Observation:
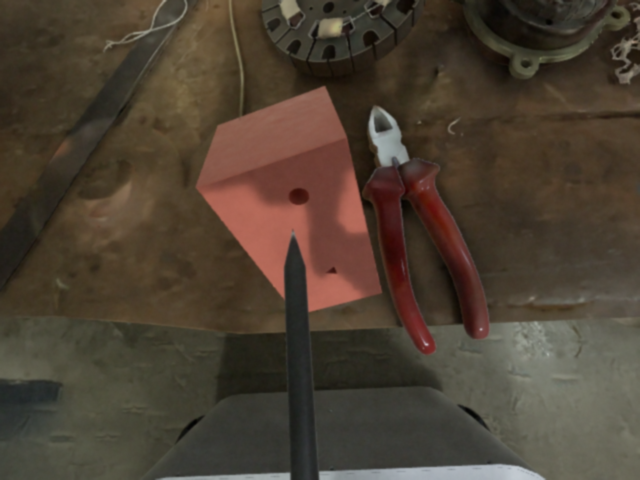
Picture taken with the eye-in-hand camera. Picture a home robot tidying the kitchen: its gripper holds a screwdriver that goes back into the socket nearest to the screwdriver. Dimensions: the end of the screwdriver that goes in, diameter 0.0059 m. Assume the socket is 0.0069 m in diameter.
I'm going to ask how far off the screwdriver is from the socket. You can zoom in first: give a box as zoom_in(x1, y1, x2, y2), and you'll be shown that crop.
zoom_in(150, 160, 340, 350)
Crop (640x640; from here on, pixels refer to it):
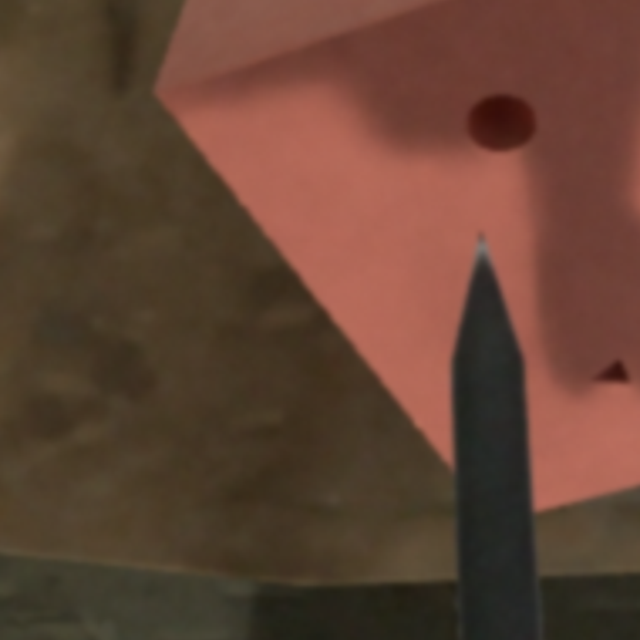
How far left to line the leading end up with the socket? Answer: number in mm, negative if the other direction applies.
-3
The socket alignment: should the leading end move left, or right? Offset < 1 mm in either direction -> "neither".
Right
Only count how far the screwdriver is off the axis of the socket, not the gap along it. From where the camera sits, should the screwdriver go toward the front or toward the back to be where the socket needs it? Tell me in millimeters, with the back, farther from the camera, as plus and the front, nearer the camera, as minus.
+1 mm
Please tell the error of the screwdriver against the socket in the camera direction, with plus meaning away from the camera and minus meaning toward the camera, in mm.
-1 mm
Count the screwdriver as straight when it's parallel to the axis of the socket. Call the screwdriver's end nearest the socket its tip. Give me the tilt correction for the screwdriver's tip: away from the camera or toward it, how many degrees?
Away from the camera, 22°
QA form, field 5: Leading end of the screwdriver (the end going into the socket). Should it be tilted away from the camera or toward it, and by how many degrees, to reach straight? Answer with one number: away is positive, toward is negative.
22°
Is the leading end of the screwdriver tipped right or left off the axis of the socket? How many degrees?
1 deg right
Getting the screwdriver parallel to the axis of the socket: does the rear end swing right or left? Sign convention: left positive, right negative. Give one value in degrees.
-1
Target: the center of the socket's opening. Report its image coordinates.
x=501, y=124
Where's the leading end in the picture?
x=480, y=228
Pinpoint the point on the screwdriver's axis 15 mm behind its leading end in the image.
x=489, y=400
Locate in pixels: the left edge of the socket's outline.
x=466, y=126
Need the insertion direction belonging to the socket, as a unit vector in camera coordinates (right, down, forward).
[-0.12, -0.71, 0.69]
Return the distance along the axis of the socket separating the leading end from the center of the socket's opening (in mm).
15
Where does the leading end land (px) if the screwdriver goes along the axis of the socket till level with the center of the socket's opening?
x=473, y=120
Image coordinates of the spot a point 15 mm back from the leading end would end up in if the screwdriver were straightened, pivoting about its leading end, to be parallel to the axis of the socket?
x=490, y=367
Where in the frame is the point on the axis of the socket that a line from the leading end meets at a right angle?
x=513, y=231
